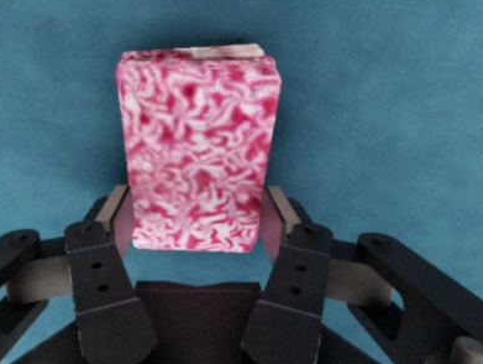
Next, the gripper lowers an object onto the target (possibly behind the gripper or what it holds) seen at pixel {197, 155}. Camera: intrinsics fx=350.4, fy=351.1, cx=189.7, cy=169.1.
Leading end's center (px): (197, 163)
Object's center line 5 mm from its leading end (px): (197, 169)
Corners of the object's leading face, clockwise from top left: (114, 59), (276, 54), (258, 239), (140, 240)
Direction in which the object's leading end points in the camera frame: [0.01, -0.53, 0.85]
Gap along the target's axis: 0.78 cm
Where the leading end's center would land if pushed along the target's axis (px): (196, 156)

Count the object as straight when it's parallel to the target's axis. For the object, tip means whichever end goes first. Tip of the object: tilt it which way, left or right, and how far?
1.6° to the left

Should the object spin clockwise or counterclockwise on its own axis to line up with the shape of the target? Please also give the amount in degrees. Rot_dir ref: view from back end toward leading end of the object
0.1° counterclockwise

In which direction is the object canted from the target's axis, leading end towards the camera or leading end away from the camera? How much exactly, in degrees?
8.7° towards

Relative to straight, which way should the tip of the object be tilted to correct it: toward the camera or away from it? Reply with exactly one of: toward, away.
away
